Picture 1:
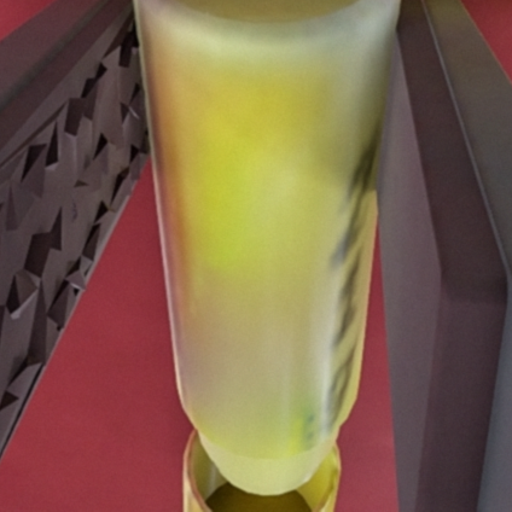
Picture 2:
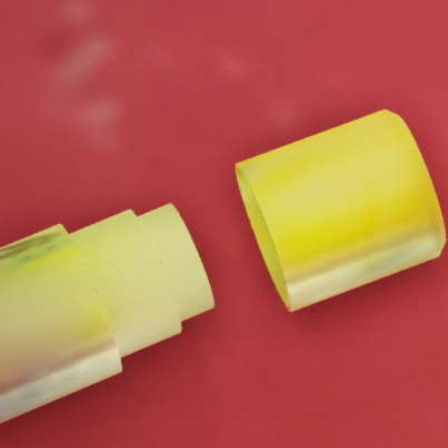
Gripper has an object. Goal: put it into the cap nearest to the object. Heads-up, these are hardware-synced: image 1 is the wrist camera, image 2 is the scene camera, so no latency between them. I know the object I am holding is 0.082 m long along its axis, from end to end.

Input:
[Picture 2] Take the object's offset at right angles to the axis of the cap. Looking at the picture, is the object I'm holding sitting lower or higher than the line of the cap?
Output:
higher
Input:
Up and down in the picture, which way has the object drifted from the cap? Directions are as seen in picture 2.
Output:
Up
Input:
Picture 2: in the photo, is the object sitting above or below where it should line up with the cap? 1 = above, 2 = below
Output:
1
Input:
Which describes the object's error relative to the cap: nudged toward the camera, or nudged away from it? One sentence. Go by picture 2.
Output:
It's nudged toward the camera.
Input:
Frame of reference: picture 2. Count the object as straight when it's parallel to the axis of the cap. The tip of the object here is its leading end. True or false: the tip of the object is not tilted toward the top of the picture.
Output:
False
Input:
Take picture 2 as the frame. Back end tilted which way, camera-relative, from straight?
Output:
Toward the camera.
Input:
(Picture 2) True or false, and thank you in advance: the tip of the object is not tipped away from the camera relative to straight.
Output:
False
